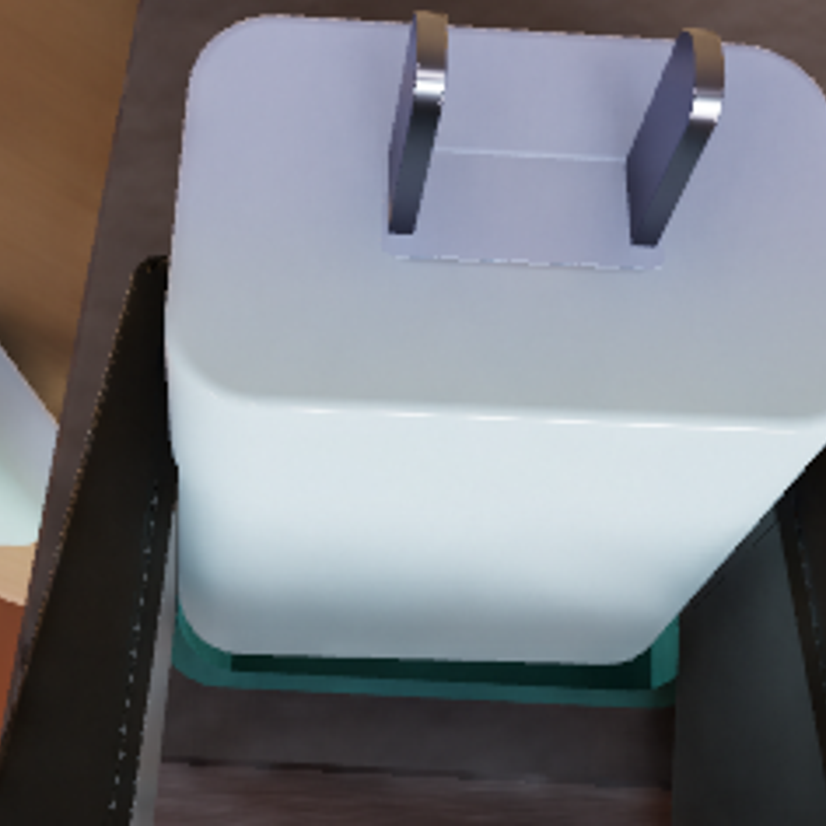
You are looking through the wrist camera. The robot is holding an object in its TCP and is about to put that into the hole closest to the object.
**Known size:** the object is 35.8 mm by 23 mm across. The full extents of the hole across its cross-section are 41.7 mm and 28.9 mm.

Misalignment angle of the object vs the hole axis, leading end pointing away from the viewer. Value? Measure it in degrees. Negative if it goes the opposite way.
0

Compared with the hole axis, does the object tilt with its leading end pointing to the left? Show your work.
Leading end at (425, 501)
50 mm back along its center line: (529, 186)
If it were straight, that would be at (414, 178)
The difference has a component of 115.2 px to the right
At about 19.57 px/mm, that's 115.2 / 19.57 = 5.9 mm
Its tail end leans asin(5.9 / 50) = 7° that way, so its leading end points to the left
Answer: Yes

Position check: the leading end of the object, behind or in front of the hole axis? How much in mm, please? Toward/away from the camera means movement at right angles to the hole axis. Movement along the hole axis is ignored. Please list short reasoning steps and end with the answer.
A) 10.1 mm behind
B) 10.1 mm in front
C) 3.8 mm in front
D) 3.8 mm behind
Leading end at (425, 501), hole at (441, 495)
Gap along the axis ≈ 10.1 mm
Pushed straight in, it lands at (426, 542)
Its miss has a component of 46.7 px toward the viewer
Scale that way ≈ 12.28 px/mm
Offset = 46.7 / 12.28 = 3.8 mm
Answer: C

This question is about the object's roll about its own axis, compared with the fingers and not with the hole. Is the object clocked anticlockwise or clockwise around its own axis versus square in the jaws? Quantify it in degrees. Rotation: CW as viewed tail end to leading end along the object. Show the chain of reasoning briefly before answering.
Across its leading end, its midline runs from (187, 492) to (656, 509)
Square in the fingers, that would run from (187, 496) to (656, 506)
So it's rolled about 1° clockwise
Answer: Clockwise, 1°

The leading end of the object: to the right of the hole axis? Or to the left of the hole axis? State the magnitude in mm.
Left, 1.3 mm

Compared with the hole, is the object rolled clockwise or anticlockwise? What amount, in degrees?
Anticlockwise, 3°

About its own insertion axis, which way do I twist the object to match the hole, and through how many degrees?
Clockwise, through 3 degrees.
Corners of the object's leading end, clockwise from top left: (200, 348), (645, 367), (669, 667), (173, 654)
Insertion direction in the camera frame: [0.01, 0.59, 0.81]
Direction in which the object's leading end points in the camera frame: [-0.11, 0.58, 0.81]
